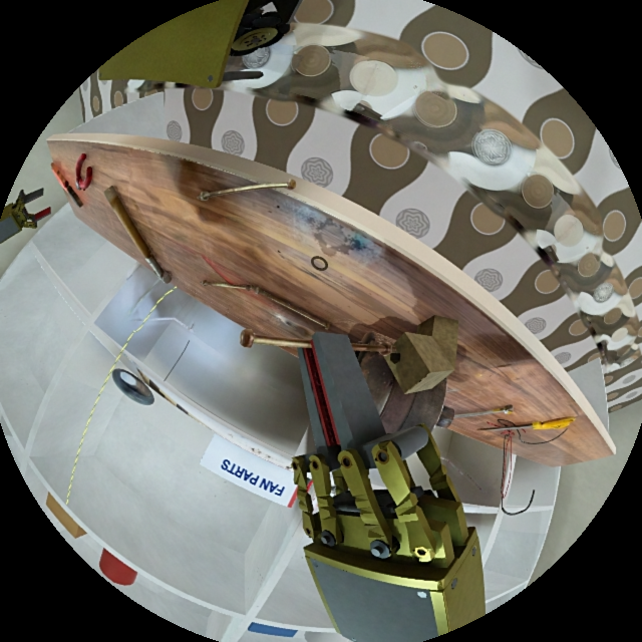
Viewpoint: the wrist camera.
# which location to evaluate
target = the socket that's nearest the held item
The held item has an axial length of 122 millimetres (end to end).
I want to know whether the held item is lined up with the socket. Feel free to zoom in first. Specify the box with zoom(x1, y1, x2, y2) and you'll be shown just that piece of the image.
zoom(330, 300, 440, 410)
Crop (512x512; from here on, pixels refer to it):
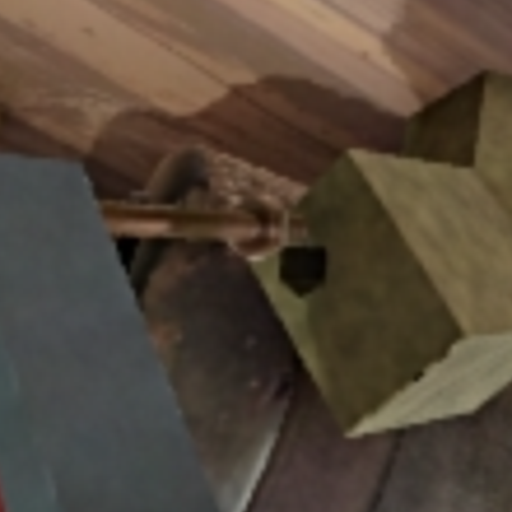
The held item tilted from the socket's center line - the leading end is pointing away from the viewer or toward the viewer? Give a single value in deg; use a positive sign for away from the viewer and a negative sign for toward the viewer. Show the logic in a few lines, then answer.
If it were straight, the held item would be seen about 37° from end-on
It's seen about 33° from end-on
Its back end leans 37 - 33 = 4° toward the viewer, so its leading end points away from the viewer
=> 4
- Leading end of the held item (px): (297, 229)
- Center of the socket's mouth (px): (302, 264)
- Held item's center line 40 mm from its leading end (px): (148, 220)
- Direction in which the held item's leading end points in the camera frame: [0.77, 0.12, 0.63]
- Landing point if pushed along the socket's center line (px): (305, 229)
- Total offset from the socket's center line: 6.1 mm
